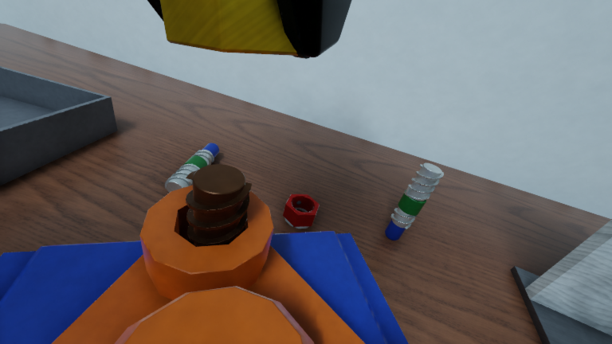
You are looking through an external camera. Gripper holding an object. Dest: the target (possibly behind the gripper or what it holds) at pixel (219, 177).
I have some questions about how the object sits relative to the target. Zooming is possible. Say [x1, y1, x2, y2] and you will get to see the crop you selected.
[60, 0, 400, 340]
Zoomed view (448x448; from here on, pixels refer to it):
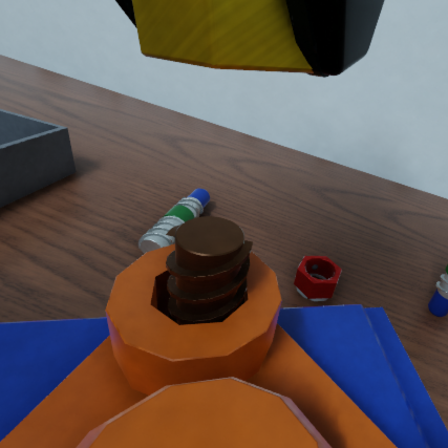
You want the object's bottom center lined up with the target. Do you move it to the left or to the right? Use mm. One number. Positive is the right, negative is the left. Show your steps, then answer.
Bottom at (244, 62), target at (210, 233)
Gap along the axis ≈ 38.9 mm
Pushed straight on, it lands at (228, 230)
Its miss has a component of 17.8 px to the right
Scale that way ≈ 4.26 px/mm
Offset = 17.8 / 4.26 = 4.2 mm
Answer: -4.2
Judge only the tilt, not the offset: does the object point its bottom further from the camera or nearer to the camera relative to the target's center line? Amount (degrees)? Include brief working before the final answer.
If it were straight, the object would be seen about 82° from end-on
It's seen about 86° from end-on
Its back end leans 86 - 82 = 4° further from the camera, so its bottom points nearer to the camera
Answer: 4° nearer
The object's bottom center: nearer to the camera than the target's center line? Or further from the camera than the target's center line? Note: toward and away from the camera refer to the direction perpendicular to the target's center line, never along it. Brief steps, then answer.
Bottom at (244, 62), target at (210, 233)
Gap along the axis ≈ 38.9 mm
Pushed straight on, it lands at (228, 230)
Its miss has a component of 4.0 px further from the camera
Scale that way ≈ 2.39 px/mm
Offset = 4.0 / 2.39 = 1.7 mm
Answer: Further
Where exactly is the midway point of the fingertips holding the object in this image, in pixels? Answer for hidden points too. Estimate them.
(258, 55)
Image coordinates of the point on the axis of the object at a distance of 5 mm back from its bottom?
(243, 30)
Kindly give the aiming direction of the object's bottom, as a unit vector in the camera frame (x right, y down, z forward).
[-0.09, 0.86, 0.50]
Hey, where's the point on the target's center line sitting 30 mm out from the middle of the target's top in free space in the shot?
(217, 108)
